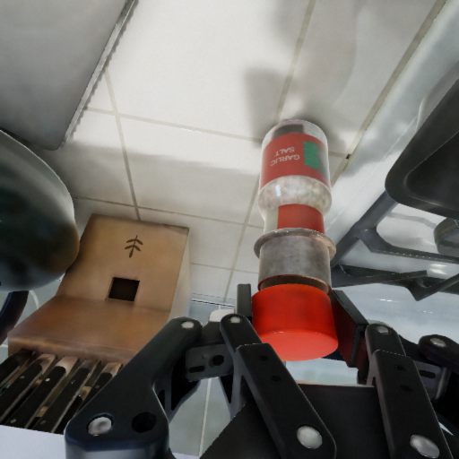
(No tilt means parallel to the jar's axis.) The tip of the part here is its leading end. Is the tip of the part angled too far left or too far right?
Too far left

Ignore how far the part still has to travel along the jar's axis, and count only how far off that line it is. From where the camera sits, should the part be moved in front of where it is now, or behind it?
in front

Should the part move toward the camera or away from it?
toward

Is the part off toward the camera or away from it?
away

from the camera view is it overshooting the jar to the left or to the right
to the left

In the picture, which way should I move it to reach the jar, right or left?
right

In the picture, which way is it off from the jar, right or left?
left

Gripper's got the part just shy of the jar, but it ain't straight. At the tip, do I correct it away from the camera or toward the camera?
Toward

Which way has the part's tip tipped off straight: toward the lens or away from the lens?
Away from the lens, by 6°.

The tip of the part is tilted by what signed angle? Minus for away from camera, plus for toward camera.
-6°
